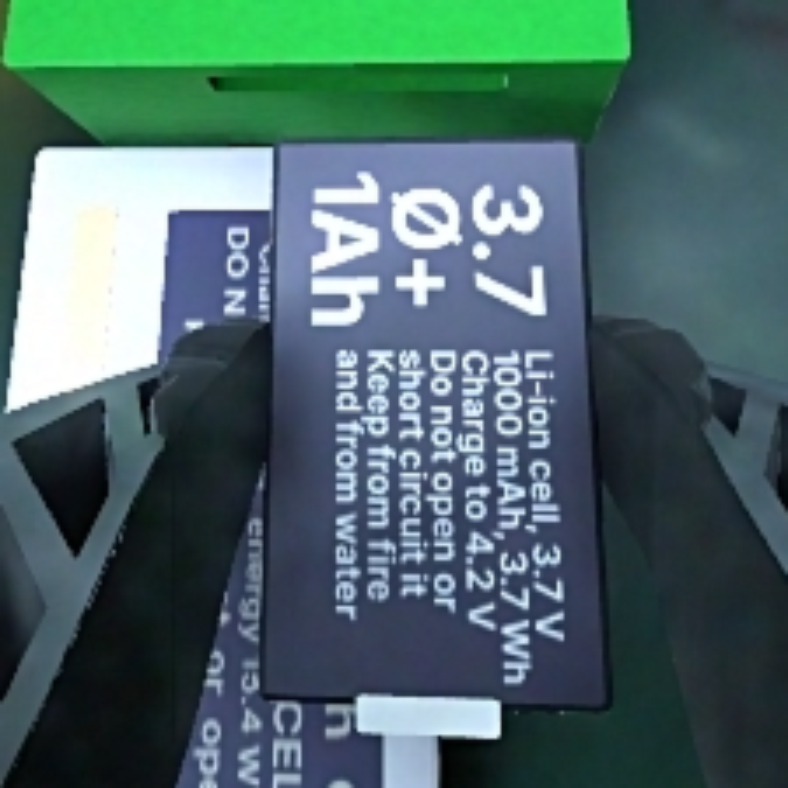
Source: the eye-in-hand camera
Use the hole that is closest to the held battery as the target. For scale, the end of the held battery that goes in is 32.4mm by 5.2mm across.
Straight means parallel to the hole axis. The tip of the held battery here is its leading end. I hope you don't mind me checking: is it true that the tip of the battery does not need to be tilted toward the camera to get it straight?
Yes
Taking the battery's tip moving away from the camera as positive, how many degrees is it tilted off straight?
-4°
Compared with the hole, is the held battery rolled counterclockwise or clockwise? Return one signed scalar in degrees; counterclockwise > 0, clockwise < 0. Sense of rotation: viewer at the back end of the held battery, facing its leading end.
1
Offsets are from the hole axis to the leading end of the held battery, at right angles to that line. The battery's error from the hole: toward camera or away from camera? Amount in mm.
Toward camera, 4.7 mm.
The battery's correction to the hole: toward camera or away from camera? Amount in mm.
Away from camera, 4.7 mm.
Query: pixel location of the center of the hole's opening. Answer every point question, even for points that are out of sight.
[357, 83]
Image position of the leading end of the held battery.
[426, 138]
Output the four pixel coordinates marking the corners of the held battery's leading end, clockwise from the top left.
[271, 136], [583, 133], [578, 141], [279, 144]
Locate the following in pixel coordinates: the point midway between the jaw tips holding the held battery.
[429, 392]
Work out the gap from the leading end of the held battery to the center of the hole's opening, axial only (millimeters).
7.4
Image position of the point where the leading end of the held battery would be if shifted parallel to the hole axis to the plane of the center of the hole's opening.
[425, 71]
